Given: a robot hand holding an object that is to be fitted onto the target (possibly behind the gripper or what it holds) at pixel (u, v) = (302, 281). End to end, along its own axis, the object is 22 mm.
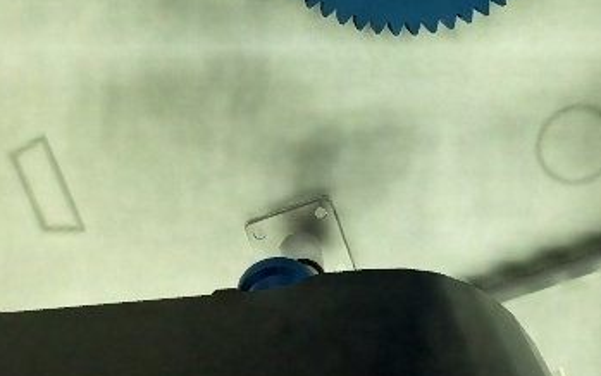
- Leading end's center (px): (278, 293)
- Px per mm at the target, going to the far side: 5.2
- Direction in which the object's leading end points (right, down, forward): [-0.03, -0.38, 0.92]
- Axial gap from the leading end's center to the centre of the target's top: 4.9 mm
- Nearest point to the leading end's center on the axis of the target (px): (303, 291)

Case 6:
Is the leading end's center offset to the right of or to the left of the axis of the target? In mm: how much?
Left, 4.4 mm

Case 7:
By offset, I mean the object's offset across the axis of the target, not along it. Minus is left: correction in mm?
4.4 mm

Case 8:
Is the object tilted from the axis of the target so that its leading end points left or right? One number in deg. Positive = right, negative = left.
1

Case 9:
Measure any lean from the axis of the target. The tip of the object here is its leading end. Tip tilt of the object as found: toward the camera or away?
As found, the tip is tilted 7° toward the camera.
